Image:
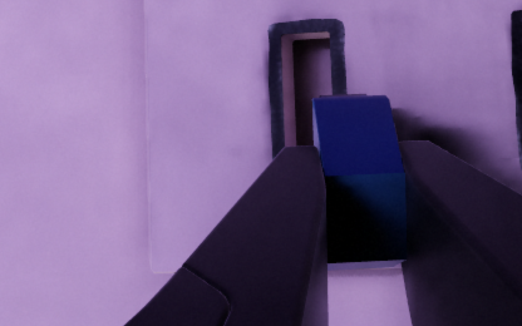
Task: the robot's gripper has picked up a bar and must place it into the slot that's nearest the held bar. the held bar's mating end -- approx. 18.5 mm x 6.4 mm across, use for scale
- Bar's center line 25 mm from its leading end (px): (365, 216)
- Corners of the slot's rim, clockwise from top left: (279, 33), (329, 30), (335, 163), (284, 165)
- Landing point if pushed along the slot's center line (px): (352, 159)
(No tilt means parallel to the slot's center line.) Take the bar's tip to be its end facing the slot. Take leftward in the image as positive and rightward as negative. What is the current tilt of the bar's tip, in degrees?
13°
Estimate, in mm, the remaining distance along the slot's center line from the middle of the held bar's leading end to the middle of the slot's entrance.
Hard to tell from nearly end-on: roughly 5 to 19 mm. A side view would help.
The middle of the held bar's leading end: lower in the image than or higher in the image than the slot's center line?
Lower
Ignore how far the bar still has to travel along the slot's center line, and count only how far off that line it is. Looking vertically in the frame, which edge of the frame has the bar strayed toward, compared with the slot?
The bottom edge
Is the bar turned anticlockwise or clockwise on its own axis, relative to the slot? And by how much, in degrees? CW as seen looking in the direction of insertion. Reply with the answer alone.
Clockwise, 1°
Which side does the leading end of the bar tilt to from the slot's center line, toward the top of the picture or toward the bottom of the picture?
Up
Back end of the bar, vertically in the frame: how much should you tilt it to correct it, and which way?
12°, up
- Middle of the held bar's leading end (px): (344, 161)
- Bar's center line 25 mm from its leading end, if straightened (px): (313, 168)
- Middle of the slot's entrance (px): (307, 97)
